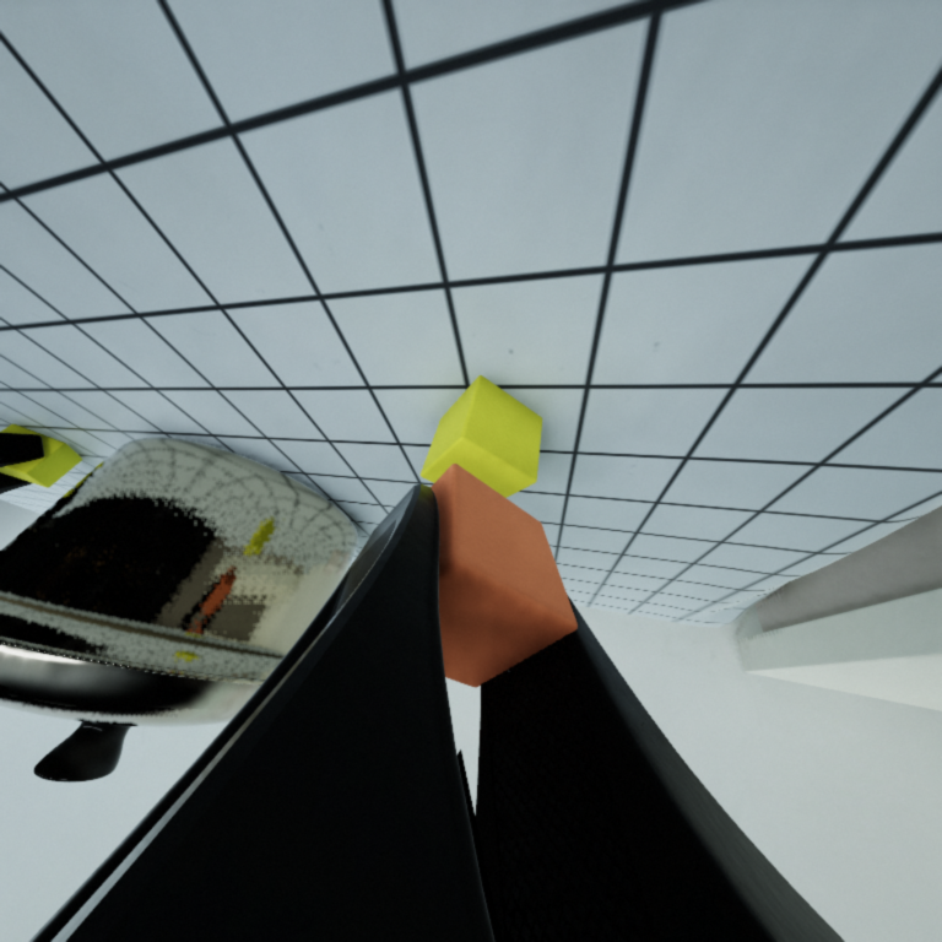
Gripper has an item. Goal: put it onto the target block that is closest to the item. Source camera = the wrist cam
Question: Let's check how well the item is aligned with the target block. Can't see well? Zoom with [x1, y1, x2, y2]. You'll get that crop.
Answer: [210, 290, 640, 720]
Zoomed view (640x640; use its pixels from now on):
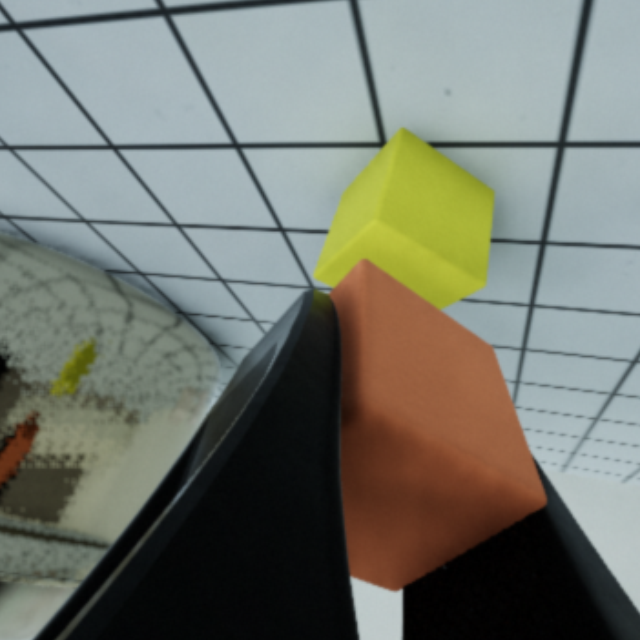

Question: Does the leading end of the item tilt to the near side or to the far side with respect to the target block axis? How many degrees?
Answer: far side, 25°

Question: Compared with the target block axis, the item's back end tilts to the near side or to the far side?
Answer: near side
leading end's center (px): (377, 354)
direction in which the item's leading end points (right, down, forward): [-0.04, -0.53, 0.85]
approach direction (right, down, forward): [0.20, -0.81, 0.56]

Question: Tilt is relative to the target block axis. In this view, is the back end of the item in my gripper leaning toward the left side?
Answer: No

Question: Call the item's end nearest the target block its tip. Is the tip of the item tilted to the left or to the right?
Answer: The tip is tilted to the left.

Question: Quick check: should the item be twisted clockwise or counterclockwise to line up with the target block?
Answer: counterclockwise

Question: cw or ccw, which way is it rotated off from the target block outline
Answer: cw
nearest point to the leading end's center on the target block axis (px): (372, 376)
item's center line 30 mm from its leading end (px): (381, 496)

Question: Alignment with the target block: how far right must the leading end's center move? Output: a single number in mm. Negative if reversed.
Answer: -0.1

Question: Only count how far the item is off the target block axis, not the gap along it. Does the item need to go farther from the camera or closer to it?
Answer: Farther from the camera, by 13.1 mm.

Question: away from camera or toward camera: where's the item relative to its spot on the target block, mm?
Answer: toward camera, 13.1 mm
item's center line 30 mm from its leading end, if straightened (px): (339, 519)
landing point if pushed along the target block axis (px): (401, 254)
